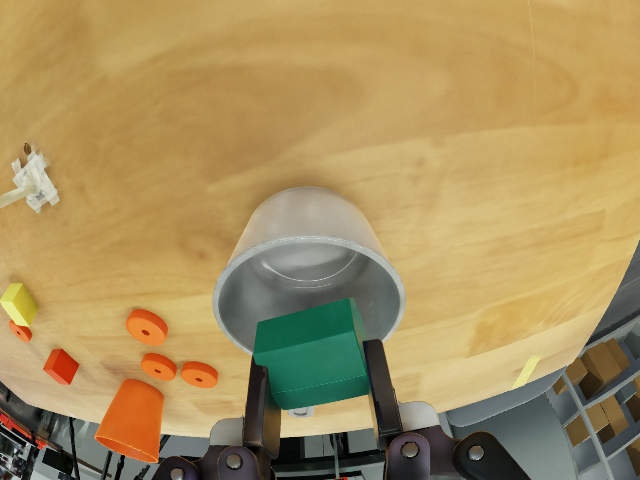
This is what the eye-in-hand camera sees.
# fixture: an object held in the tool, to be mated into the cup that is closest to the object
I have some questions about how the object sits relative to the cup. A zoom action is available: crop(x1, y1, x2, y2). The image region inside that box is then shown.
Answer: crop(190, 90, 550, 450)
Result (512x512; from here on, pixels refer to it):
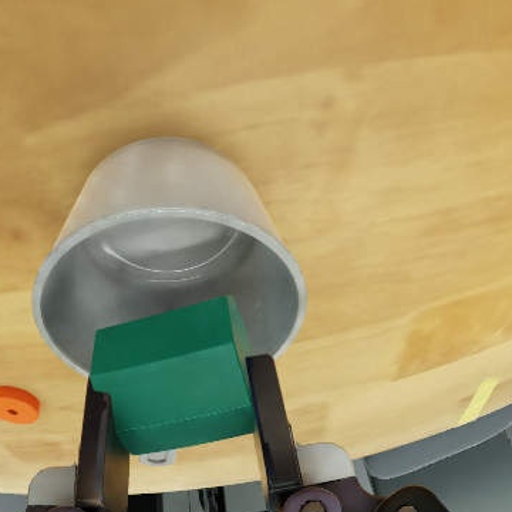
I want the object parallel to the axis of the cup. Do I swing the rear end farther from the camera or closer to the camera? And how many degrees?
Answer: 0°
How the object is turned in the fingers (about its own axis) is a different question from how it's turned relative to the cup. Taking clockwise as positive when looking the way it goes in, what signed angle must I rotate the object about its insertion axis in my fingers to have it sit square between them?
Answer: 13°
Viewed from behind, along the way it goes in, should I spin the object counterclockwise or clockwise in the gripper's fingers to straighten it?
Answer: clockwise
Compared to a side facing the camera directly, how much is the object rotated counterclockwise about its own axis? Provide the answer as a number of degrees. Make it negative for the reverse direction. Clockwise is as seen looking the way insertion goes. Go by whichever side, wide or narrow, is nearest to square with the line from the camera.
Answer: 18
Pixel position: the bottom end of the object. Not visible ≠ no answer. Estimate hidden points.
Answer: x=180, y=327
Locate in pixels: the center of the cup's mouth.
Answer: x=170, y=324
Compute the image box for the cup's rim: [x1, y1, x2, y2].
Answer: [41, 218, 298, 393]
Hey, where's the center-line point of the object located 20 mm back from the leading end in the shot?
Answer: x=183, y=380
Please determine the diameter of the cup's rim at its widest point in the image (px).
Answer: 257
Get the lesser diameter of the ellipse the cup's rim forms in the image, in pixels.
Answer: 174
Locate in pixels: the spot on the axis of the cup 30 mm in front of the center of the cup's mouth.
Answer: x=172, y=408
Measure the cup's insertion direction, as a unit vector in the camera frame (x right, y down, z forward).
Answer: [-0.04, -0.56, 0.83]
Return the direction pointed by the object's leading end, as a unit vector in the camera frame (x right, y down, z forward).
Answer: [-0.05, -0.55, 0.83]
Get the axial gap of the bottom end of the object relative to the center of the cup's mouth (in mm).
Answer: 1.2
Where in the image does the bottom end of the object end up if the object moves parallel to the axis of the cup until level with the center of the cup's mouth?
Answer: x=180, y=324
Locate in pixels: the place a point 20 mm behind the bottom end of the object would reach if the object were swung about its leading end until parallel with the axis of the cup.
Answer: x=183, y=380
